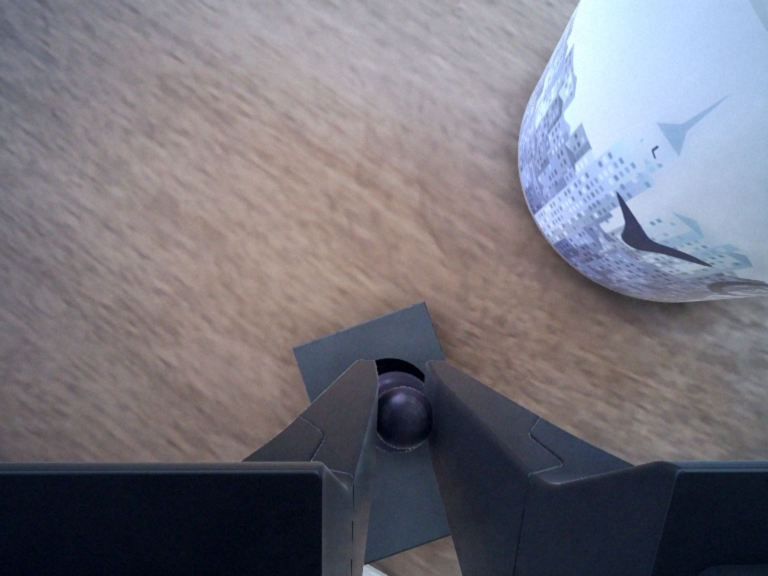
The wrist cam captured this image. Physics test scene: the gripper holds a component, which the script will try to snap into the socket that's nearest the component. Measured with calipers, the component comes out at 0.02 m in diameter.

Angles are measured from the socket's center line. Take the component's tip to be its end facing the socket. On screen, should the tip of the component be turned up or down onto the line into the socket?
up

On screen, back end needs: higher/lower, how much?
Lower, 7°

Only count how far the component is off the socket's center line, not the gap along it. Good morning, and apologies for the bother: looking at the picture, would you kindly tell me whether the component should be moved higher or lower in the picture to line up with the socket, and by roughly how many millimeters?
Higher, by 1.8 mm

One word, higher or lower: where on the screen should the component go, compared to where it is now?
higher

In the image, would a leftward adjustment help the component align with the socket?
Yes

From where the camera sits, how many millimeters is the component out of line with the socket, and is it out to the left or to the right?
1.7 mm, to the right
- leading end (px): x=396, y=411
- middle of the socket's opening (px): x=389, y=403
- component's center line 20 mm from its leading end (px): x=401, y=416
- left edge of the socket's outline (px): x=344, y=403
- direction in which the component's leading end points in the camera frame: [-0.03, 0.20, 0.98]
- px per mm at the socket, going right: 3.9

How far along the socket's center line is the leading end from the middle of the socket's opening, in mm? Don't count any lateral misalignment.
Hard to tell from nearly end-on: probably 0 to 11 mm. A side view would help.
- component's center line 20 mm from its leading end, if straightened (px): x=394, y=427
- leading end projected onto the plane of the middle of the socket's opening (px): x=396, y=411
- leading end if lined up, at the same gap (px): x=389, y=404
